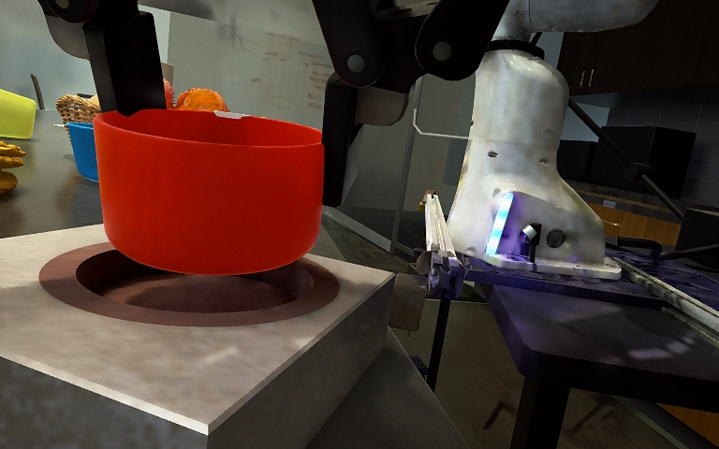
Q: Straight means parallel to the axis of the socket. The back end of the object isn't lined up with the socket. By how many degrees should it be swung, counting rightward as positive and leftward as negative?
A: +3°

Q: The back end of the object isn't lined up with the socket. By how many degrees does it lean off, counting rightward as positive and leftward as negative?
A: -3°

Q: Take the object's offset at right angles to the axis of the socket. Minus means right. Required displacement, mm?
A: 3.1 mm

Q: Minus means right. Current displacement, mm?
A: -3.1 mm

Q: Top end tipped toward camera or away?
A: toward

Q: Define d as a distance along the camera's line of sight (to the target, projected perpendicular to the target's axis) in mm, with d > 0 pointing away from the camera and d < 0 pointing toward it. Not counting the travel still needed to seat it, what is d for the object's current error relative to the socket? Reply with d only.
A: 7.2

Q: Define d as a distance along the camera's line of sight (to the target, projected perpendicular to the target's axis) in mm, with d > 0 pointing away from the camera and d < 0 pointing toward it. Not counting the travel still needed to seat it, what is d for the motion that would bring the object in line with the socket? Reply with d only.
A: -7.2

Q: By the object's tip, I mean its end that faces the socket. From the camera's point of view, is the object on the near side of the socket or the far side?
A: The far side.
